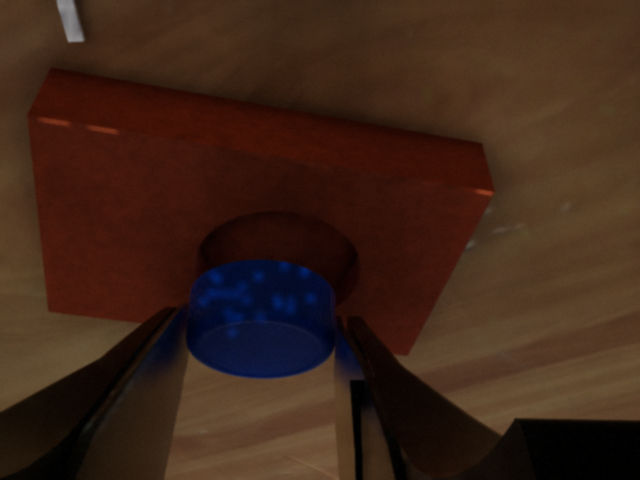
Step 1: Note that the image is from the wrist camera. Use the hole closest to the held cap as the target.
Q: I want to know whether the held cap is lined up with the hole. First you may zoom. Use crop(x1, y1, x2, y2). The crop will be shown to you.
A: crop(90, 80, 470, 460)
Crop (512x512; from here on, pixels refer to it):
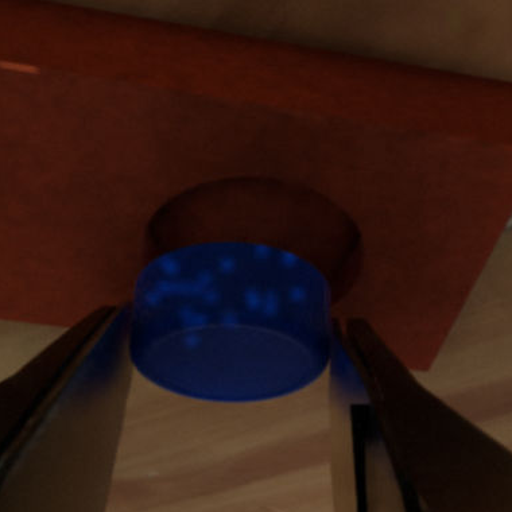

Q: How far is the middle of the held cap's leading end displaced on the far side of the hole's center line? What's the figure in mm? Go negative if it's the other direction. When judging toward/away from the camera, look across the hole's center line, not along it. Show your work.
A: Leading end at [233, 295], hole at [253, 257]
Gap along the axis ≈ 8.3 mm
Pushed straight in, it lands at [235, 255]
Its miss has a component of 0.8 px toward the camera
Scale that way ≈ 4.09 px/mm
Offset = 0.8 / 4.09 = 0.2 mm
=> -0.2

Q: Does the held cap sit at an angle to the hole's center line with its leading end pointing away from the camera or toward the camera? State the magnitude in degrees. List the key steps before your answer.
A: If it were straight, the held cap would be seen about 51° from end-on
It's seen about 60° from end-on
Its rear end leans 60 - 51 = 9° away from the camera, so its leading end points toward the camera
=> Toward, 9°

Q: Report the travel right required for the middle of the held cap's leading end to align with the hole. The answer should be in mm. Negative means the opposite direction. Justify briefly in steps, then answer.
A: Leading end at [233, 295], hole at [253, 257]
Gap along the axis ≈ 8.3 mm
Pushed straight in, it lands at [235, 255]
Its miss has a component of 17.8 px left
Scale that way ≈ 6.17 px/mm
Offset = 17.8 / 6.17 = 2.9 mm
=> 2.9

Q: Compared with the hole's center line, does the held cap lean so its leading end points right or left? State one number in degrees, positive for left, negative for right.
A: 1

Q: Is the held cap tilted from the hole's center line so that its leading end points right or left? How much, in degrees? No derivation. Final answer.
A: Left, 1°
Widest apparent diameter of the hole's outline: 223 px
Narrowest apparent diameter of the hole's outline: 148 px
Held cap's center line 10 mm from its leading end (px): [230, 352]
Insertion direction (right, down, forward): [0.00, -0.72, 0.70]
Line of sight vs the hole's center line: 48°
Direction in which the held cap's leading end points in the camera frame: [-0.01, -0.81, 0.58]
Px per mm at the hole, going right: 6.2
